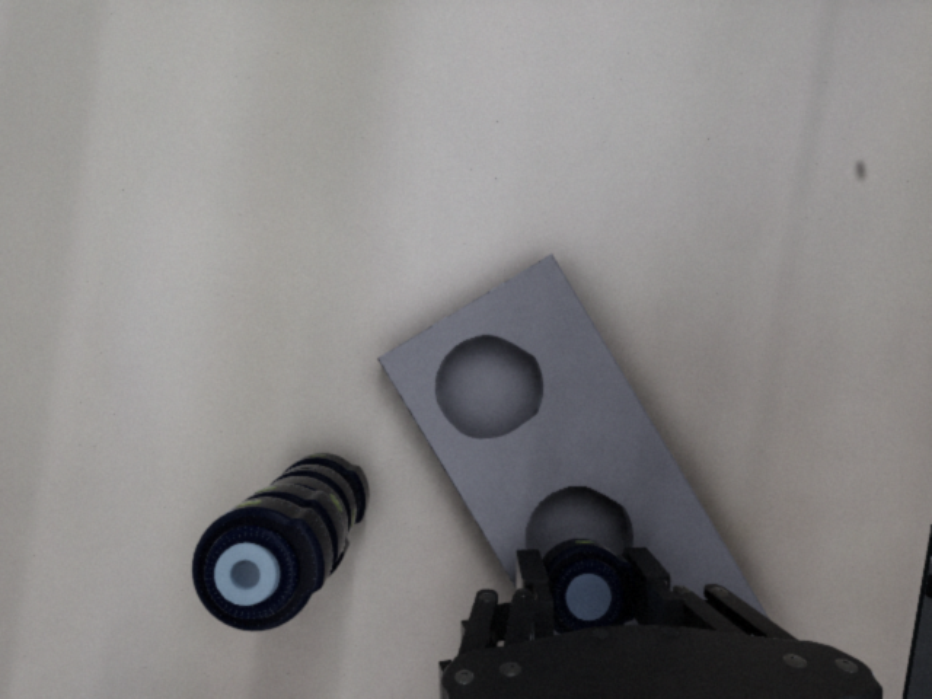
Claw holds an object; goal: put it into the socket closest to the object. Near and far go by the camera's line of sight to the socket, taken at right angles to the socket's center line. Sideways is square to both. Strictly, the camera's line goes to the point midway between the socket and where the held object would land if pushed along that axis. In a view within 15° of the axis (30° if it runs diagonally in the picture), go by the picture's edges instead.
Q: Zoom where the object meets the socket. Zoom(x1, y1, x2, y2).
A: zoom(420, 419, 700, 699)
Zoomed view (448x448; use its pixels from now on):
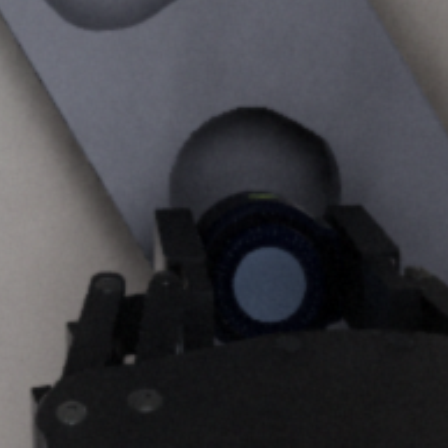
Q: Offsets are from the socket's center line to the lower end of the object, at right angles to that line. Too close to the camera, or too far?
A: Too far.
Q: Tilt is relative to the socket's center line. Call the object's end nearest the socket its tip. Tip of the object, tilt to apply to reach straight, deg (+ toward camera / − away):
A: 4°
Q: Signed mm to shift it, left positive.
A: -6 mm
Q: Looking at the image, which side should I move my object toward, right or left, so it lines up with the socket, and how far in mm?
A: Right, 6 mm
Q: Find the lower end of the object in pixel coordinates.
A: [260, 263]
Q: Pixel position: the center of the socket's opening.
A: [255, 189]
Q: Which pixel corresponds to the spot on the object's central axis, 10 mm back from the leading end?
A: [271, 280]
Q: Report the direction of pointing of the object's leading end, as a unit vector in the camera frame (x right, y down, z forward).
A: [-0.02, 0.07, 1.00]
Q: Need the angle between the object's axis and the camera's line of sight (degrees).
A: 21°
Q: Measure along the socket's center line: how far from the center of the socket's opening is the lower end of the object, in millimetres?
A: 7 mm
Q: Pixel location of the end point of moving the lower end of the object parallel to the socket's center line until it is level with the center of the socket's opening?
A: [253, 250]
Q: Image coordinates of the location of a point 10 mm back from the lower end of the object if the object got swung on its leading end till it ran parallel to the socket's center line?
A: [270, 285]
